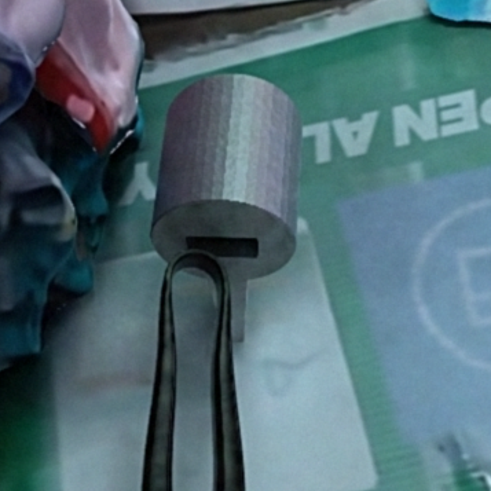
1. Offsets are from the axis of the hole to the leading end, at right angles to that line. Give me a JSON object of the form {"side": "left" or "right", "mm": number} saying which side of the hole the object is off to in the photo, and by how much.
{"side": "left", "mm": 6.9}

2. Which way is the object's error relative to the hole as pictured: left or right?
Left

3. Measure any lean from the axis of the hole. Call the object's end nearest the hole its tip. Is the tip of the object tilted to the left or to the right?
The tip is tilted to the left.

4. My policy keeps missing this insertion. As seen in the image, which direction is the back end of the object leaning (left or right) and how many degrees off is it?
Right, 5 degrees

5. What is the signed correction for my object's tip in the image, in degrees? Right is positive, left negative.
5°

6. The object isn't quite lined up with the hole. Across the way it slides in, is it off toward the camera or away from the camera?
away

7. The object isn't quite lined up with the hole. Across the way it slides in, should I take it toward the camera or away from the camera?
toward

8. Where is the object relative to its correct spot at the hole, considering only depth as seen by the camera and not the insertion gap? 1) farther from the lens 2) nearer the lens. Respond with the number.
1

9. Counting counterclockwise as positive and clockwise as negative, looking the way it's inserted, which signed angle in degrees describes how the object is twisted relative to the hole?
-17°

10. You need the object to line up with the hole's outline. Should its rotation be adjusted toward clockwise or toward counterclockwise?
It should be adjusted toward counterclockwise.

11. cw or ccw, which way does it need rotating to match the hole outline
ccw
